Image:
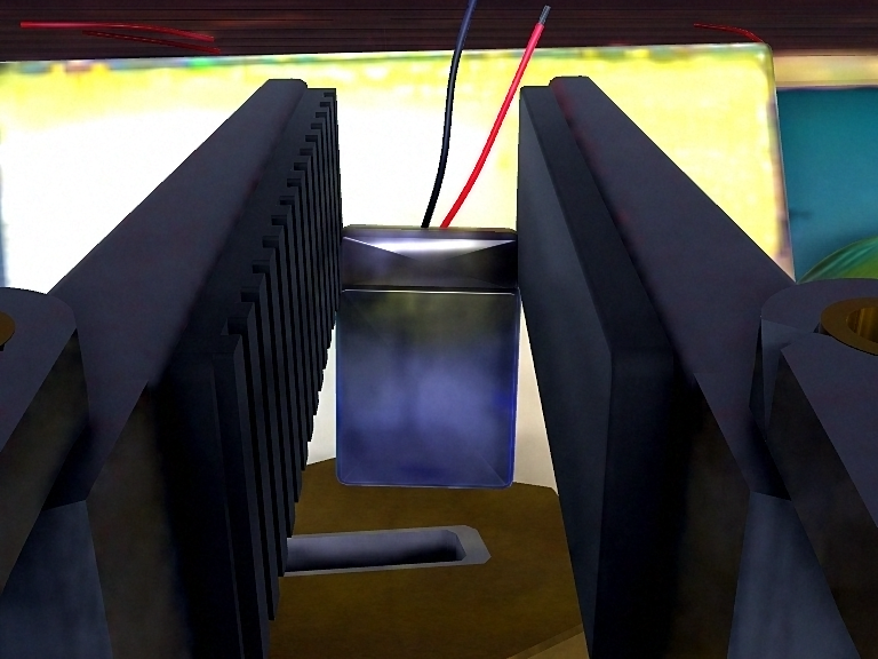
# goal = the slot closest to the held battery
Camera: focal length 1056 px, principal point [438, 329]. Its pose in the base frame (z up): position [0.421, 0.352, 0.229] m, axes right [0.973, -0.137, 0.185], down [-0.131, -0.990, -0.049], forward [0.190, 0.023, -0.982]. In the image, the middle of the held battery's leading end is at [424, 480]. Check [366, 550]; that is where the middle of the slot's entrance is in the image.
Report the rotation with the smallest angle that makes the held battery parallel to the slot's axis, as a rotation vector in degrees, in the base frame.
[-1, 0, 0]
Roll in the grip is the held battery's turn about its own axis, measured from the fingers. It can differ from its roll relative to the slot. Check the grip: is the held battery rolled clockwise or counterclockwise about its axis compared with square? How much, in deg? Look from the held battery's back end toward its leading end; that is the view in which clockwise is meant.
1° clockwise
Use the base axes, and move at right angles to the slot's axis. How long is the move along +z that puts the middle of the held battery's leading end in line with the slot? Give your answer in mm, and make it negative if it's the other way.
-4.9
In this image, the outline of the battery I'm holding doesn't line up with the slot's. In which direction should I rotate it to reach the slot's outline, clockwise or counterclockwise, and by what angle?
Counterclockwise, 11°.
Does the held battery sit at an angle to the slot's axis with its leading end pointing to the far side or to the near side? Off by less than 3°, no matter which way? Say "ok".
ok
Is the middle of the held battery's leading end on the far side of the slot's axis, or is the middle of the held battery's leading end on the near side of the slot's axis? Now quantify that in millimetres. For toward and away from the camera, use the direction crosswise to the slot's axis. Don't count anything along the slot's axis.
4.1 mm to the near side
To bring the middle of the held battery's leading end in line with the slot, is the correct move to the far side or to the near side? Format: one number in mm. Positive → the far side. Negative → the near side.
4.1
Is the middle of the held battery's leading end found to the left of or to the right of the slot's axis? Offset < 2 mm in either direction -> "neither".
right
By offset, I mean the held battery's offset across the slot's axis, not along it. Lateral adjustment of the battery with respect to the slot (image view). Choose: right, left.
Left
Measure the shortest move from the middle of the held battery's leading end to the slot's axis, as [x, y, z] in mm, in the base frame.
[-5.8, 2.1, -4.9]
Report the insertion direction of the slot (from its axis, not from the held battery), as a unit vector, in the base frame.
[-0.10, -0.95, -0.29]
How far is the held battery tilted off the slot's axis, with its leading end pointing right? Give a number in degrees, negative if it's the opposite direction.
0
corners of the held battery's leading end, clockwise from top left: [340, 468], [510, 473], [513, 492], [335, 487]
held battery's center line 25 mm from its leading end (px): [429, 265]
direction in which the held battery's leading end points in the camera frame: [-0.02, 0.97, 0.26]
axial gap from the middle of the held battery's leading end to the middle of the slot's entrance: 10.6 mm
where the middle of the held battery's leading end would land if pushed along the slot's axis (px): [423, 566]
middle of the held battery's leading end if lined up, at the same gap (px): [367, 466]
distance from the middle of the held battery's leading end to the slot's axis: 7.9 mm
